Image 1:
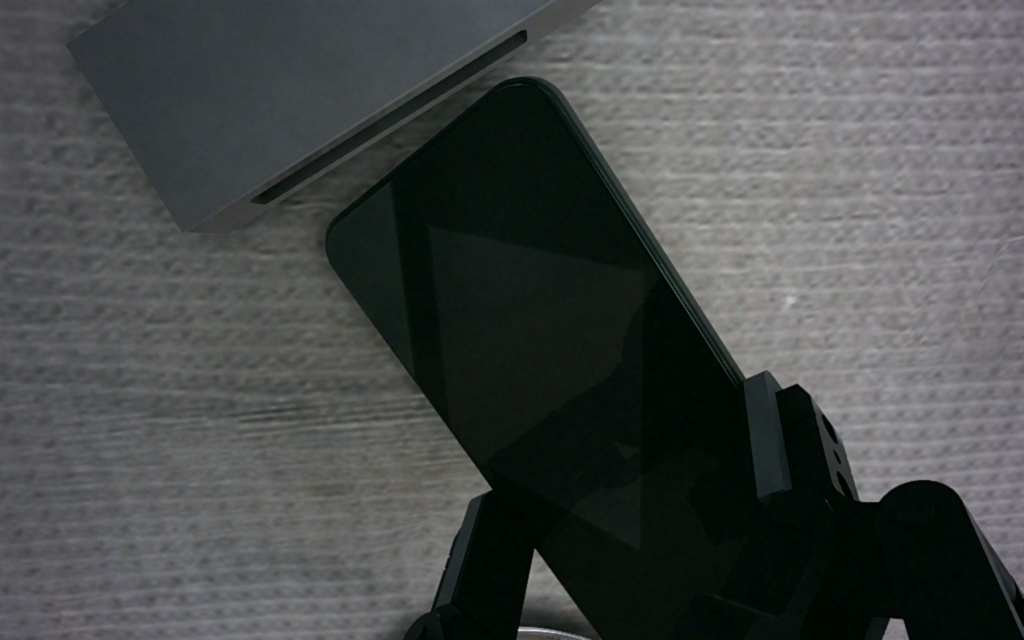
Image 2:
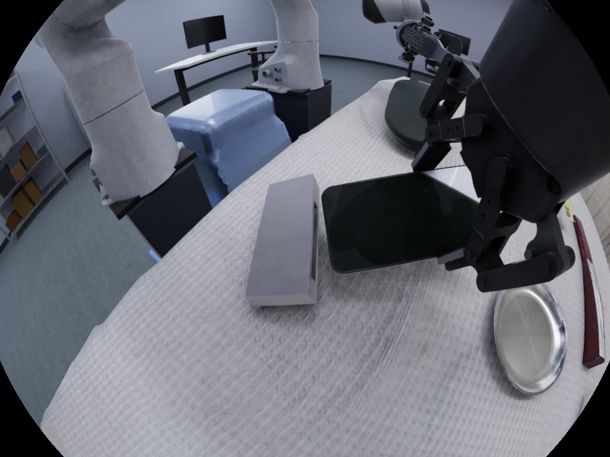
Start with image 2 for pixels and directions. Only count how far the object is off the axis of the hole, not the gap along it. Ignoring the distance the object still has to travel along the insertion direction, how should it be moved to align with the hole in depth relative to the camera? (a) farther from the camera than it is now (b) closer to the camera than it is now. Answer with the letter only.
a

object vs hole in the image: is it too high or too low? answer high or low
high

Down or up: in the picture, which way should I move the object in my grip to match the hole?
down

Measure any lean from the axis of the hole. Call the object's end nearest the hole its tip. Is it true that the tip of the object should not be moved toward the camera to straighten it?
Yes

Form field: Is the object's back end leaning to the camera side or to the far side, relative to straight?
The back end leans 6.1° to the far side.

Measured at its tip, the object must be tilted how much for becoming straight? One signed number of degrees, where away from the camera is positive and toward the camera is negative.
+6.1°
